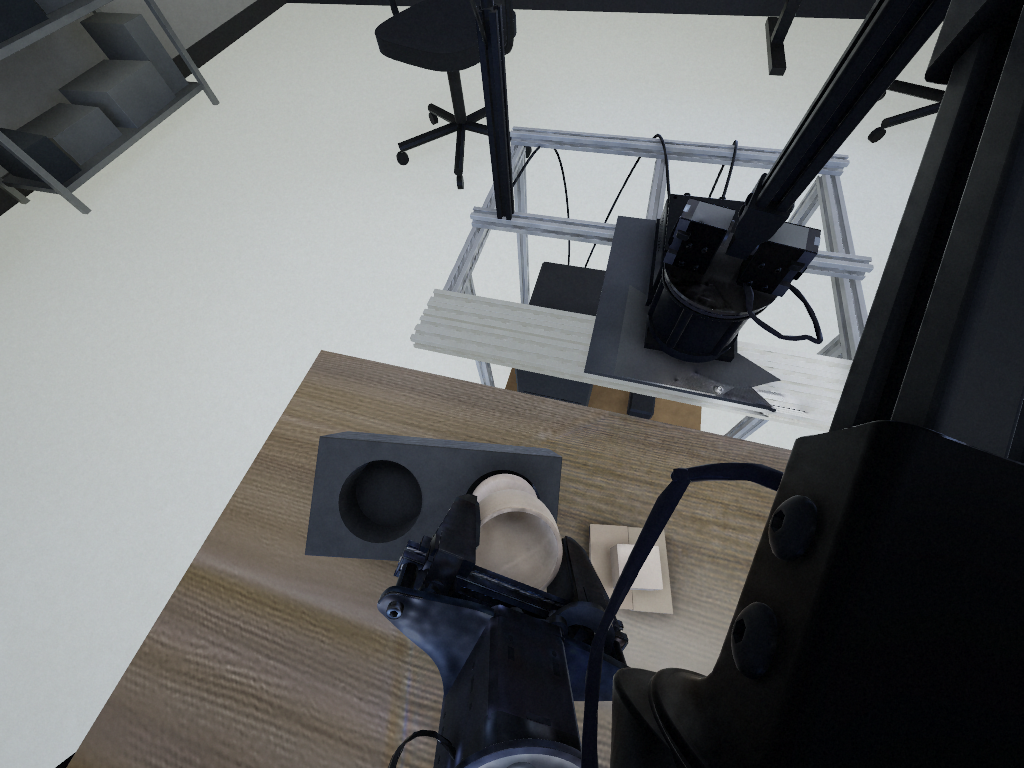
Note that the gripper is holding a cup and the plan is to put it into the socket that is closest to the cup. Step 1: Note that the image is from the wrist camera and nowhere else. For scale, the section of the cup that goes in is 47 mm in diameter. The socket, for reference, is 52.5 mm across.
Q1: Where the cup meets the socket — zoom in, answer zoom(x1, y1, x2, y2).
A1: zoom(400, 380, 600, 580)
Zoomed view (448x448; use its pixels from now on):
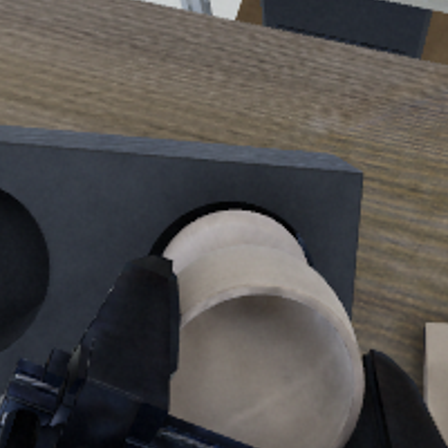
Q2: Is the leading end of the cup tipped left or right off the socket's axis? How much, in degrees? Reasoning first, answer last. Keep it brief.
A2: Leading end at [232, 284]
50 mm back along its center line: [251, 374]
If it were straight, that would be at [246, 343]
The difference has a component of 5.6 px right
At about 4.54 px/mm, that's 5.6 / 4.54 = 1.2 mm
Its tail end leans asin(1.2 / 50) = 1° that way, so its leading end points left
Answer: left, 1°
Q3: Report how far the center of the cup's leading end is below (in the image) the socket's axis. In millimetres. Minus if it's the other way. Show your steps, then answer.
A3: Leading end at [232, 284], socket at [229, 291]
Gap along the axis ≈ 13.6 mm
Pushed straight in, it lands at [229, 272]
Its miss has a component of 19.8 px toward the top of the picture
Scale that way ≈ 3.47 px/mm
Offset = 19.8 / 3.47 = 5.7 mm
Answer: -5.7
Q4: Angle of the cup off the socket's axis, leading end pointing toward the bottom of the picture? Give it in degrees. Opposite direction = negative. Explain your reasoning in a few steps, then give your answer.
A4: Leading end at [232, 284]
50 mm back along its center line: [251, 374]
If it were straight, that would be at [246, 343]
The difference has a component of 32.6 px toward the bottom of the picture
At about 4.65 px/mm, that's 32.6 / 4.65 = 7.0 mm
Its tail end leans asin(7.0 / 50) = 8° that way, so its leading end points toward the top of the picture
Answer: -8
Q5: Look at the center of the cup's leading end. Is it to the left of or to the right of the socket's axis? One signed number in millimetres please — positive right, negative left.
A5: 0.1
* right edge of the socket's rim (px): [317, 289]
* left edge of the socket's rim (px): [138, 293]
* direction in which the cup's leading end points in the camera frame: [-0.11, -0.08, 0.99]
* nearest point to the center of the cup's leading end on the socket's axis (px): [231, 305]
